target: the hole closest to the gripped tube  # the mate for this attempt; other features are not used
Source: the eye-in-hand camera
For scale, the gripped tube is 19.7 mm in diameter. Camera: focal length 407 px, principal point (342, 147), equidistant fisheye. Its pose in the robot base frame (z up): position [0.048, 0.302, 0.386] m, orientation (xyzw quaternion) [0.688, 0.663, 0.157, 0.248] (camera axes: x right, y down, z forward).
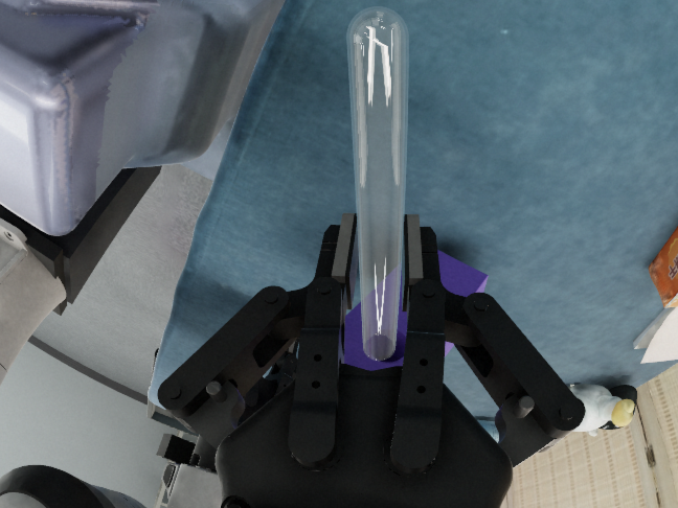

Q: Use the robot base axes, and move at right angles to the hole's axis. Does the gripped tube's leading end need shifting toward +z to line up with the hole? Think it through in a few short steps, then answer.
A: Move to the right ≈ 5.7 mm, along [0.00, 1.00, -0.04]
Move away from the viewer ≈ 5.0 mm, along [0.00, -0.04, -1.00]
z: 5.7 × -0.04 + 5.0 × -1.0 = -5.2 mm
=> No
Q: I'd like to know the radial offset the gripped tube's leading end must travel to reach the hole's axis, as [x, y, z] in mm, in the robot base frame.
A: [0.0, 5.5, -5.2]
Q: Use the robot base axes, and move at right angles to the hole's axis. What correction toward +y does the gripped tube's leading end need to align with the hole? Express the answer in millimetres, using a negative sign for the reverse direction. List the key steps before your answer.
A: Move to the right ≈ 5.7 mm, along [0.00, 1.00, -0.04]
Move away from the viewer ≈ 5.0 mm, along [0.00, -0.04, -1.00]
y: 5.7 × 1.0 + 5.0 × -0.04 = 5.5 mm
=> 5.5
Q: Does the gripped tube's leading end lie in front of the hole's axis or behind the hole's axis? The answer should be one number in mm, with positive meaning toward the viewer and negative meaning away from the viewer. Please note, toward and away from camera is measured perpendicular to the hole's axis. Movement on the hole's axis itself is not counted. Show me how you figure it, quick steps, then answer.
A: Leading end at (379, 347), hole at (388, 345)
Gap along the axis ≈ 6.3 mm
Pushed straight in, it lands at (379, 351)
Its miss has a component of 6.7 px toward the viewer
Scale that way ≈ 1.35 px/mm
Offset = 6.7 / 1.35 = 5.0 mm
=> 5.0
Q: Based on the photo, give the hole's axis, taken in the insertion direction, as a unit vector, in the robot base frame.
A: [1.00, 0.00, 0.00]
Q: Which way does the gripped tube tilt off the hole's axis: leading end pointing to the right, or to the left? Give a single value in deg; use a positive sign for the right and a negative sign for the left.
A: -1
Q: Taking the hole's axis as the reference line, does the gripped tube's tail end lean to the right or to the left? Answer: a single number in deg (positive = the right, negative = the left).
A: 1
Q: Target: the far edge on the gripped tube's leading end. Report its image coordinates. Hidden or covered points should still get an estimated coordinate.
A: (379, 333)
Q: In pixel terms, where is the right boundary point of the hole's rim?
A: (408, 344)
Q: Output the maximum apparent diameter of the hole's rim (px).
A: 40 px
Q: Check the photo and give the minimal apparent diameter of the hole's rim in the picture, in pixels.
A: 33 px
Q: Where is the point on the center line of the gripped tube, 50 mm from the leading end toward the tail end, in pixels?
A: (380, 301)
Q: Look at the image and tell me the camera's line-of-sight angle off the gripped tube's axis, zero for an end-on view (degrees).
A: 29°
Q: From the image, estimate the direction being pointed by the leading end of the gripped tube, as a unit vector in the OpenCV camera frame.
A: [0.06, 0.84, 0.54]
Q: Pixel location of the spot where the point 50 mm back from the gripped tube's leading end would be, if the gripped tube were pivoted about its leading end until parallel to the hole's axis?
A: (379, 302)
